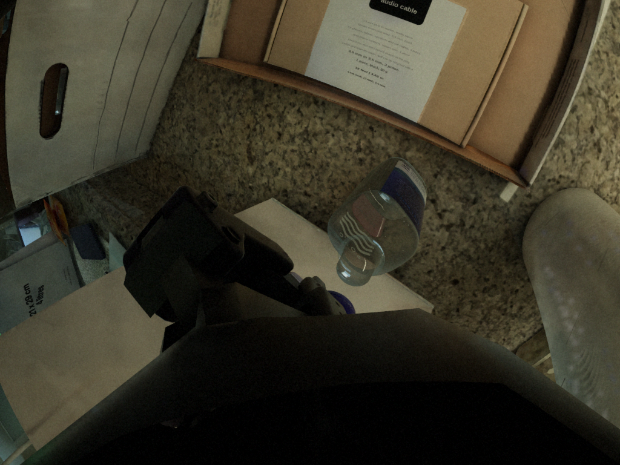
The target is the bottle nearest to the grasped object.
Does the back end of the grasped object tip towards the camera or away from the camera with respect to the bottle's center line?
Towards
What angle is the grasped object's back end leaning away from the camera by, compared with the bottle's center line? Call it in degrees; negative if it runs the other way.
-12
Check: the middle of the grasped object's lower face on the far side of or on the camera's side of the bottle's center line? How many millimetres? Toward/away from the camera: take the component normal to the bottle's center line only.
Far side, 3.7 mm
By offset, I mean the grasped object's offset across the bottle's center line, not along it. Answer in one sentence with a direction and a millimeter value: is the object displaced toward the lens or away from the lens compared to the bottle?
It is displaced 3.7 mm away from the lens.
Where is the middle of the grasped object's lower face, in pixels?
(330, 312)
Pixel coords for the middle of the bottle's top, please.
(353, 271)
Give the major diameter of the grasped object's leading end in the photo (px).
52 px
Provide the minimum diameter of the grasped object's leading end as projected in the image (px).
43 px
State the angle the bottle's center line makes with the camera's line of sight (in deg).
38 deg
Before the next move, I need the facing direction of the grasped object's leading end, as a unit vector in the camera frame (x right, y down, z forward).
[0.32, -0.27, 0.91]
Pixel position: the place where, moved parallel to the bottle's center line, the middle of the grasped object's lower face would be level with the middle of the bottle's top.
(350, 275)
